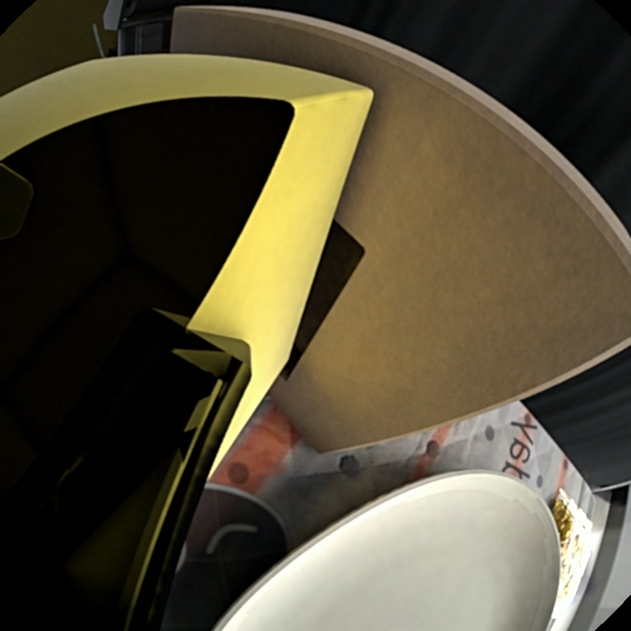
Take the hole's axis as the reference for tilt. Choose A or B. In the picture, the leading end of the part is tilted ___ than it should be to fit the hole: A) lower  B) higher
B
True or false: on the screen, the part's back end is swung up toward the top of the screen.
False
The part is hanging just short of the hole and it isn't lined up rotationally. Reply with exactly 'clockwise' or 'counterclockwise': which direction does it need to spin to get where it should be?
clockwise
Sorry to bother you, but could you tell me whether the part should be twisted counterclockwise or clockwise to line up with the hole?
Clockwise
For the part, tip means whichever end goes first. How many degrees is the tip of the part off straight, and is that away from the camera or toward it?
15°, away from the camera
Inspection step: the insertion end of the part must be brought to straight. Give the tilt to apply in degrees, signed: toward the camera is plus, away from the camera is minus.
15°
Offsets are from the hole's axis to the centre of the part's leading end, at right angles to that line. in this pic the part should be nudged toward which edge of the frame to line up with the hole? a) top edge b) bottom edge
b
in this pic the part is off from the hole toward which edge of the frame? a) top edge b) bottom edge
a
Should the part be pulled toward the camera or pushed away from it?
pushed
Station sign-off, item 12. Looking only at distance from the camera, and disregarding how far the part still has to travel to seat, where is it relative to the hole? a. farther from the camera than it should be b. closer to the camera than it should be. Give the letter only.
b
